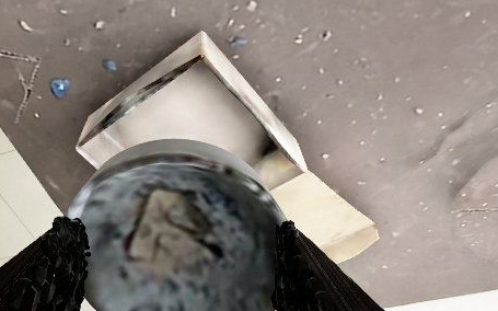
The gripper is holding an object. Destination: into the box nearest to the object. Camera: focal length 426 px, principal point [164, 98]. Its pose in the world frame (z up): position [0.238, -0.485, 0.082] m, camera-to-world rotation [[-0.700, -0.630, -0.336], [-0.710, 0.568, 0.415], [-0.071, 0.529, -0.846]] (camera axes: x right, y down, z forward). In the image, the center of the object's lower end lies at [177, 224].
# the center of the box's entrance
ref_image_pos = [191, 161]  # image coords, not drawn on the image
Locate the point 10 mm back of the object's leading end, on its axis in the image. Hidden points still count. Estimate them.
[175, 250]

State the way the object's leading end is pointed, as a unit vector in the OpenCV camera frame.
[0.07, -0.31, 0.95]

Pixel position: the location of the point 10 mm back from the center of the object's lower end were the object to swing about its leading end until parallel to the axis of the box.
[175, 258]

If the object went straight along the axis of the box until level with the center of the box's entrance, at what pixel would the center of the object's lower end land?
[181, 151]

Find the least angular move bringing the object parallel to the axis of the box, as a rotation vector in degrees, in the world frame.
[-10, -10, 0]

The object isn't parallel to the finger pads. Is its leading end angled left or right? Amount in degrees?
0°

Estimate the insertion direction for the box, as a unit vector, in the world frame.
[0.00, 0.00, -1.00]

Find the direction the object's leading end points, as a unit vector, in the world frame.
[-0.17, 0.17, -0.97]

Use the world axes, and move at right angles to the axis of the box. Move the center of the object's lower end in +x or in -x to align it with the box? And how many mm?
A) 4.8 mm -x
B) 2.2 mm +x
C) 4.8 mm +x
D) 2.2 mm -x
A

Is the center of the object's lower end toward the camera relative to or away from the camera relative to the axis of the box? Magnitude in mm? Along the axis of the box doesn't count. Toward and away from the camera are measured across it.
Toward, 3.7 mm

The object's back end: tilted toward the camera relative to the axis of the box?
Yes
